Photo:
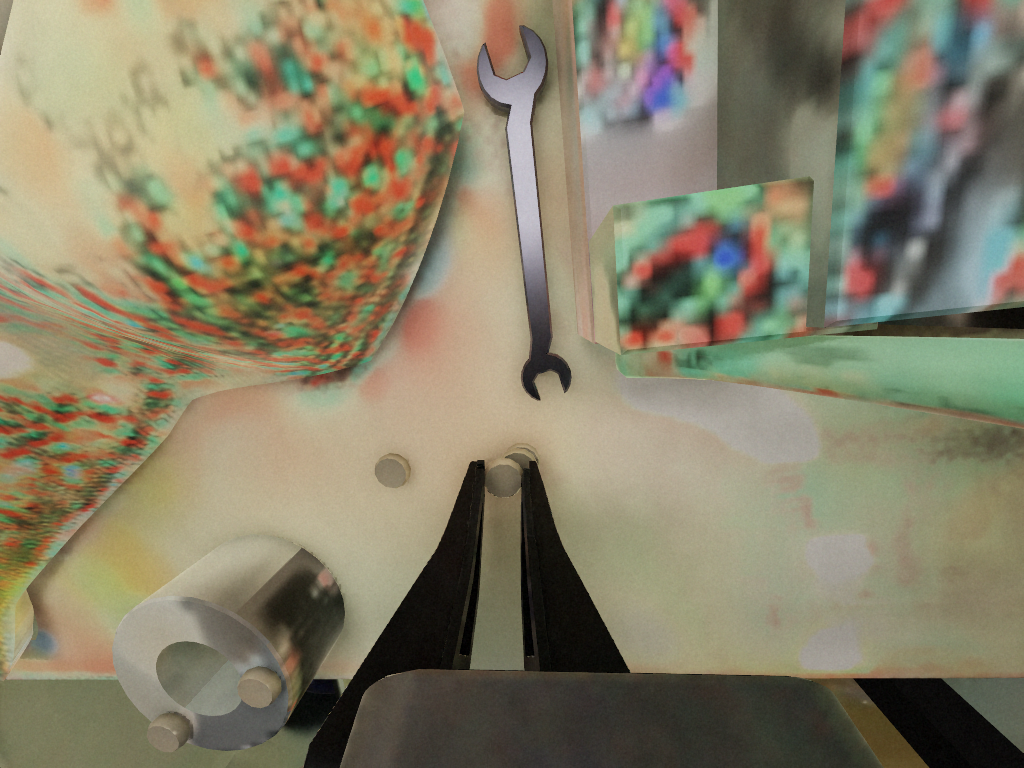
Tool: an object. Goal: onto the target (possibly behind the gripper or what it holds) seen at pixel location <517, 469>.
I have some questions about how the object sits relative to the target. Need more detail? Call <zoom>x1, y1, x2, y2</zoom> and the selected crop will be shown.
<zoom>440, 430, 550, 540</zoom>
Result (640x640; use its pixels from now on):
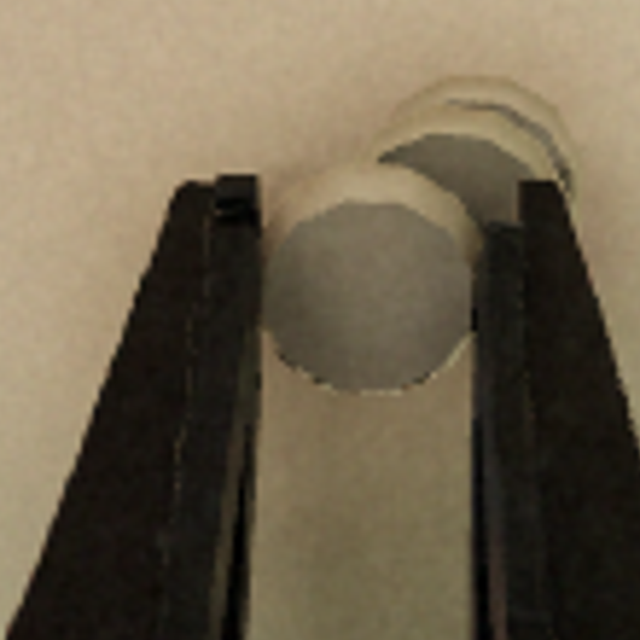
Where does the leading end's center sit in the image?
(369, 265)
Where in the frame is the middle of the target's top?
(451, 229)
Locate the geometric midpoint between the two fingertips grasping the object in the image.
(370, 236)
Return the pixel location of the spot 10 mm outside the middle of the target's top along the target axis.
(440, 299)
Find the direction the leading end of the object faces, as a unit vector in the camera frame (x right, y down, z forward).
[-0.01, -0.22, 0.98]
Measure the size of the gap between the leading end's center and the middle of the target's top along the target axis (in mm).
3.0 mm
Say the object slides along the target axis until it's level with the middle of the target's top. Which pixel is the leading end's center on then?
(374, 245)
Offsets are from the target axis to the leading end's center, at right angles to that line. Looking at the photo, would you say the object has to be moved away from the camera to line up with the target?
No
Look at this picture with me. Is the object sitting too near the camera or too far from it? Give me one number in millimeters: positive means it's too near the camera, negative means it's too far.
-2.3 mm
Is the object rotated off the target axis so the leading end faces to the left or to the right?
Left
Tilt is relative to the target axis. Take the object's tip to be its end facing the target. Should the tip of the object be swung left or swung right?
It should be swung right.
